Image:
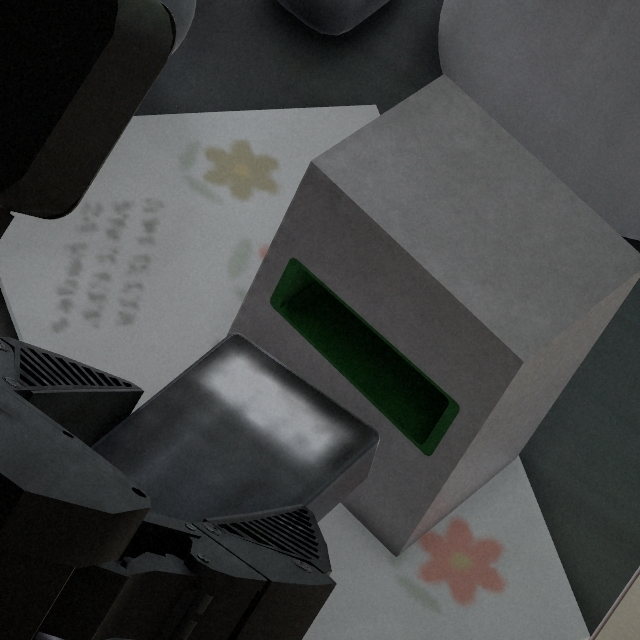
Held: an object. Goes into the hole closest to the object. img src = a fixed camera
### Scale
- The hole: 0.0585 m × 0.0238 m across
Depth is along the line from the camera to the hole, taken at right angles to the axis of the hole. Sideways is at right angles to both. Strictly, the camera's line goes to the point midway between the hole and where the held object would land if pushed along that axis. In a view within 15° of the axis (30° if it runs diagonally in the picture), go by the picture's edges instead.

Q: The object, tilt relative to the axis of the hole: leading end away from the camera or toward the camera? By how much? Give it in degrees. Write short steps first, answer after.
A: Leading end at (304, 398)
50 mm back along its center line: (185, 500)
If it were straight, that would be at (181, 489)
The difference has a component of 3.3 px away from the camera
At about 2.04 px/mm, that's 3.3 / 2.04 = 1.6 mm
Its rear end leans asin(1.6 / 50) = 2° that way, so its leading end points toward the camera
Answer: 2° toward

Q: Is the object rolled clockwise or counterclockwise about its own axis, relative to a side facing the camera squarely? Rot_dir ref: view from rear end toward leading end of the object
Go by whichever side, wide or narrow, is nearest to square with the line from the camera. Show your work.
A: Across its leading end, its midline runs from (232, 343) to (377, 453)
Square to the camera, that would run from (242, 325) to (366, 470)
So it's rolled about 21° counterclockwise
Answer: counterclockwise

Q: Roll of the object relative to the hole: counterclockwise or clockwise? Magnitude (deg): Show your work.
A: Across its leading end, its midline runs from (232, 343) to (377, 453)
Matched to the hole, that would run from (235, 336) to (374, 461)
So it's rolled about 8° counterclockwise
Answer: 8° counterclockwise

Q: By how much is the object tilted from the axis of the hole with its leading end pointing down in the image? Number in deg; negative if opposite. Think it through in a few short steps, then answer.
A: Leading end at (304, 398)
50 mm back along its center line: (185, 500)
If it were straight, that would be at (181, 489)
The difference has a component of 11.5 px down in the image
At about 3.78 px/mm, that's 11.5 / 3.78 = 3.0 mm
Its rear end leans asin(3.0 / 50) = 3° that way, so its leading end points up in the image
Answer: -3

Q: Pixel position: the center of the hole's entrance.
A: (362, 353)

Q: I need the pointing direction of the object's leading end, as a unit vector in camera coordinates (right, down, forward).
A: [0.62, -0.52, 0.58]

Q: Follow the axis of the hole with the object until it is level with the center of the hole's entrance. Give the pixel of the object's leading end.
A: (362, 355)

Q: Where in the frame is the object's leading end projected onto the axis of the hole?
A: (304, 396)
